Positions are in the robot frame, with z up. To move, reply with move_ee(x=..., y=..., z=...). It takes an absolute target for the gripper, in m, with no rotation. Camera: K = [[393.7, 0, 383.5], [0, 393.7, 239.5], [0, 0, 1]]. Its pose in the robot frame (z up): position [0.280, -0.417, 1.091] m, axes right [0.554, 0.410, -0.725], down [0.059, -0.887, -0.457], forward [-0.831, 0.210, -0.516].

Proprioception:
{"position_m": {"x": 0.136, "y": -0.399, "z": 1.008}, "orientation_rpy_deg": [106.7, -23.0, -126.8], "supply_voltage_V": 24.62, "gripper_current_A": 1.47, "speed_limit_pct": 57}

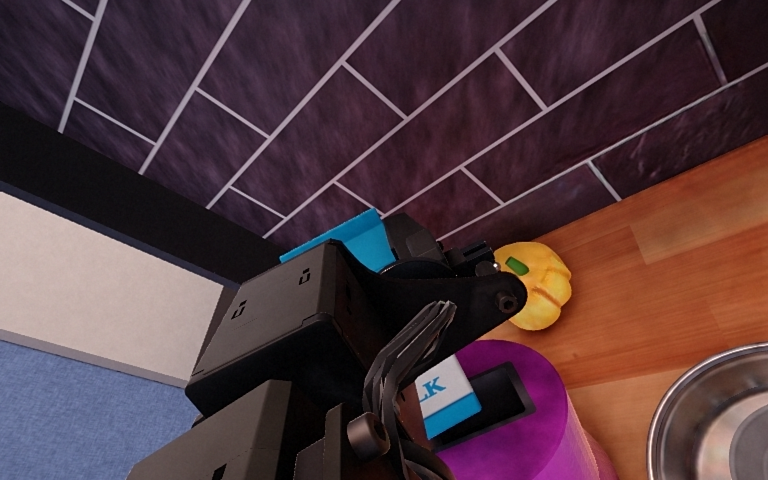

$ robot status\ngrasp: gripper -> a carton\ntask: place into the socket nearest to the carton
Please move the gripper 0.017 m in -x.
move_ee(x=0.119, y=-0.399, z=1.008)
